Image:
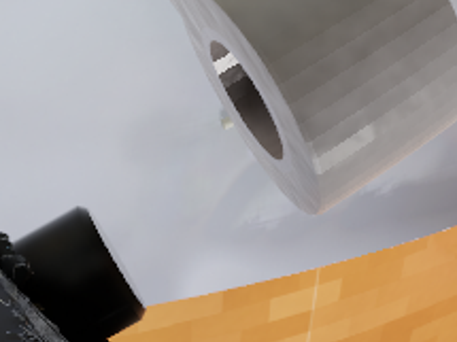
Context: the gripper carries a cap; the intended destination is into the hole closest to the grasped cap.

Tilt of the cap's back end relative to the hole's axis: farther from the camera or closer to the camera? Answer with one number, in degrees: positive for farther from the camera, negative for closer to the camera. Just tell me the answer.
-4
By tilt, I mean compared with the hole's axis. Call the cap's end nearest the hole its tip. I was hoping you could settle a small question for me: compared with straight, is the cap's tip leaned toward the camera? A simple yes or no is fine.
No
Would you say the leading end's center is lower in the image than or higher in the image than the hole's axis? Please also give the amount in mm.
10 mm lower
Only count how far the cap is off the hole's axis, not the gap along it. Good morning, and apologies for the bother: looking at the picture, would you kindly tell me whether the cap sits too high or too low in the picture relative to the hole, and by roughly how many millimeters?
Too low, by 10 mm
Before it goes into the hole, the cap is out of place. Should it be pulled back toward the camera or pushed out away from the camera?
Pushed out
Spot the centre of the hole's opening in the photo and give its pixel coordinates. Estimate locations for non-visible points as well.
[245, 100]
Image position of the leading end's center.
[116, 258]
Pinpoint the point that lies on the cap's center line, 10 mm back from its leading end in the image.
[53, 293]
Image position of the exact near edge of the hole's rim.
[256, 88]
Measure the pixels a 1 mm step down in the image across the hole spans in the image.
6.9
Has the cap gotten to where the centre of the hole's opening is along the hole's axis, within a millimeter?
No
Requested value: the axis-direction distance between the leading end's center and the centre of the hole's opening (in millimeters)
27
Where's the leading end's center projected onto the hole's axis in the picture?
[84, 194]
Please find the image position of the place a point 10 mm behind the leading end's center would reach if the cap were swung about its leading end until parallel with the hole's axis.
[53, 292]
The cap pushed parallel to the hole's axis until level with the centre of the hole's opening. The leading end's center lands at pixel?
[286, 158]
